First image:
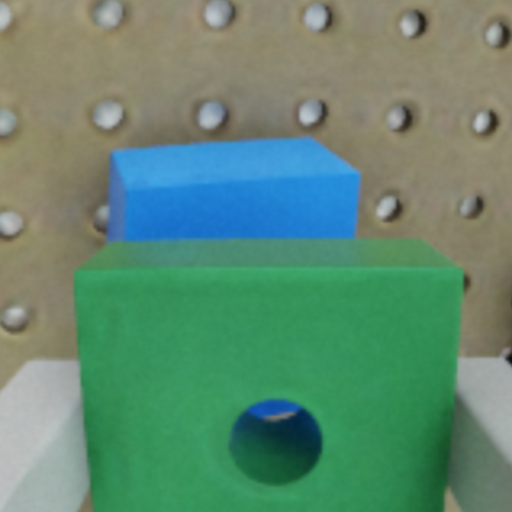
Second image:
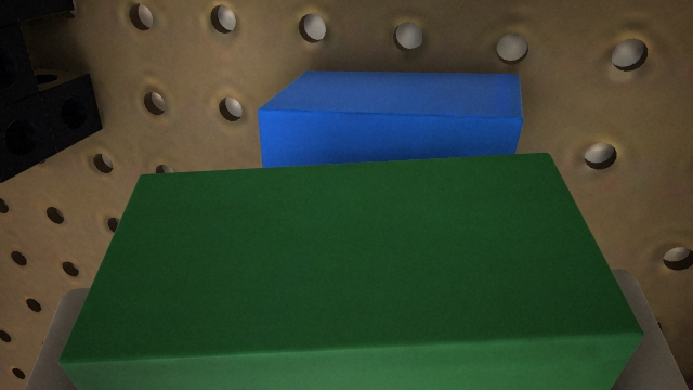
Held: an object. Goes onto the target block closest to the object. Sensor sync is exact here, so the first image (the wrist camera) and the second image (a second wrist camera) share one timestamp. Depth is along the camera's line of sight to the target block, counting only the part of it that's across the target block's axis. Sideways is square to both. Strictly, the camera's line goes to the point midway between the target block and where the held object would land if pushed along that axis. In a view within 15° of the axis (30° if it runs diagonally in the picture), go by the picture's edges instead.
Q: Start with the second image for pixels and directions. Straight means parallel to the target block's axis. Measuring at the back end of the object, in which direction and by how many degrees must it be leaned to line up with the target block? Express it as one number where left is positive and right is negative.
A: +19°

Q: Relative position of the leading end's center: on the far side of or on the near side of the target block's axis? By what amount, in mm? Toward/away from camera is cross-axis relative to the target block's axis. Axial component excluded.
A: Near side, 4.5 mm

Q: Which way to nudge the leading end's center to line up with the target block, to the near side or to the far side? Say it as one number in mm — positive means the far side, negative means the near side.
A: 4.5

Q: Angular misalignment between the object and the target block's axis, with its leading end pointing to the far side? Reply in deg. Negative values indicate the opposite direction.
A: -8

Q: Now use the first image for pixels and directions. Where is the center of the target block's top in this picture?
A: (236, 312)

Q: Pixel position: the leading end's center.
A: (267, 388)

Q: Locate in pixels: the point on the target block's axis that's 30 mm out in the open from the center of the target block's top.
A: (275, 379)

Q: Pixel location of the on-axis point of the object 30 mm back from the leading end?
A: (269, 447)

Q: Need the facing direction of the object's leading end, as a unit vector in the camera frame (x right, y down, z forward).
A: [-0.04, -0.34, 0.94]

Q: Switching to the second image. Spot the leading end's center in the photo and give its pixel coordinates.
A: (347, 288)

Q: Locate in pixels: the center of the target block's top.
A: (375, 236)

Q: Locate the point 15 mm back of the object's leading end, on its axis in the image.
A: (349, 361)

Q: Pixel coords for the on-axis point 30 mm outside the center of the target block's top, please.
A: (340, 324)

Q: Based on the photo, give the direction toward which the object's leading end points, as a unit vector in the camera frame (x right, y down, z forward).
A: [-0.02, -0.66, 0.75]

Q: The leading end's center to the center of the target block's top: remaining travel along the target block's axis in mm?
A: 25.5 mm

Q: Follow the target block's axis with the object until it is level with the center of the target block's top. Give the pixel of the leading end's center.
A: (376, 219)

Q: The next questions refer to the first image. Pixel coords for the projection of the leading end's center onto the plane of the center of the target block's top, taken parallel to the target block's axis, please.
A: (235, 331)

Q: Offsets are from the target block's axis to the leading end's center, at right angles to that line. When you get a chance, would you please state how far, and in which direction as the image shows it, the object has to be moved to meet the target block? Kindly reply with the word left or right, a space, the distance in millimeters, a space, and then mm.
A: right 2.1 mm

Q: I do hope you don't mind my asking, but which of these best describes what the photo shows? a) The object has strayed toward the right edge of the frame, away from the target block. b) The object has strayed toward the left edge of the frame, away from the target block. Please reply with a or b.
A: b

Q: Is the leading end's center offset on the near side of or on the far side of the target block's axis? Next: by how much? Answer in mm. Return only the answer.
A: Far side, 4.2 mm

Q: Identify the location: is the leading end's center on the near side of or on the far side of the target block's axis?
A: Far side
